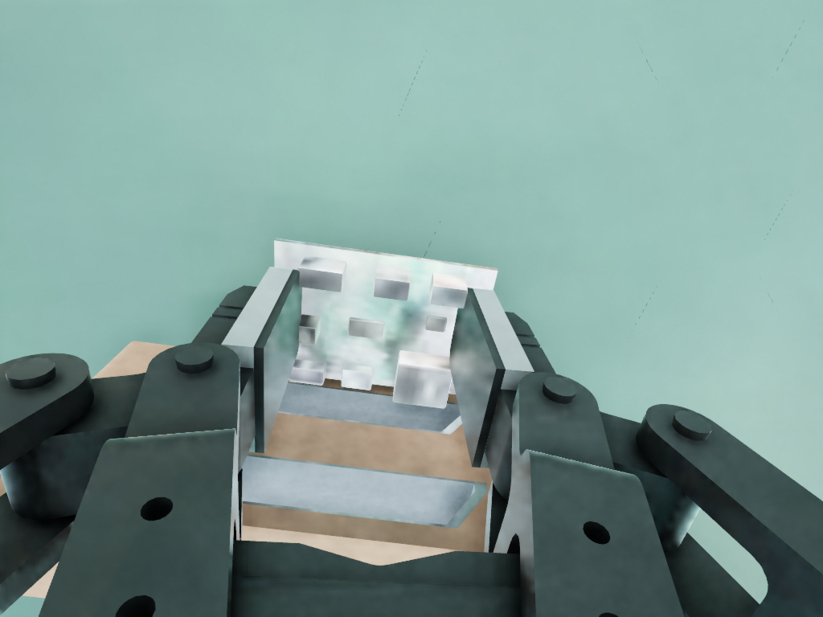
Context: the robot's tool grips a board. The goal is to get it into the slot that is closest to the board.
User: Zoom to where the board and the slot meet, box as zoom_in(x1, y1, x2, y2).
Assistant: zoom_in(210, 150, 580, 520)
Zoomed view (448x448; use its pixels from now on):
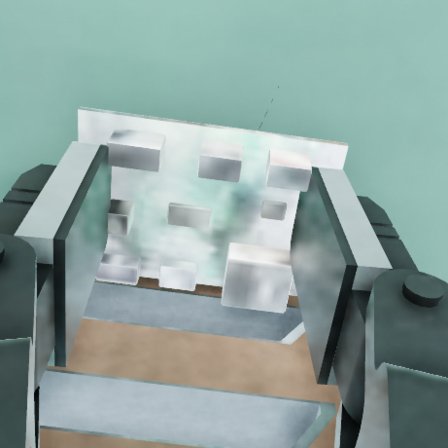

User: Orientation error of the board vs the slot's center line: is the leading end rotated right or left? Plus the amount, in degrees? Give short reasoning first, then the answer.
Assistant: Leading end at (194,291)
30 mm back along its center line: (208,172)
If it were straight, that would be at (210,169)
The difference has a component of 1.0 px left
At about 5.11 px/mm, that's 1.0 / 5.11 = 0.2 mm
Its tail end leans asin(0.2 / 30) = 0° that way
Answer: 0°

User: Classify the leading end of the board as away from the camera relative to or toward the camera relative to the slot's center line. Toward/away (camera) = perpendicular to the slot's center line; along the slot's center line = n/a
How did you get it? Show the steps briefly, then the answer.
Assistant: Leading end at (194,291), slot at (182,310)
Gap along the axis ≈ 2.6 mm
Pushed straight in, it lands at (193,301)
Its miss has a component of 10.3 px away from the camera
Scale that way ≈ 2.89 px/mm
Offset = 10.3 / 2.89 = 3.6 mm
Answer: Away

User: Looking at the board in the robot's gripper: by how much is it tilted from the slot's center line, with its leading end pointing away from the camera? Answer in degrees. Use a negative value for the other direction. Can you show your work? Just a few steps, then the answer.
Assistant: Leading end at (194,291)
30 mm back along its center line: (208,172)
If it were straight, that would be at (210,169)
The difference has a component of 3.6 px toward the camera
At about 2.16 px/mm, that's 3.6 / 2.16 = 1.7 mm
Its tail end leans asin(1.7 / 30) = 3° that way, so its leading end points away from the camera
Answer: 3
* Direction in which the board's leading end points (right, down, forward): [-0.13, 0.86, 0.50]
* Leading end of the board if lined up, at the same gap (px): (183,300)
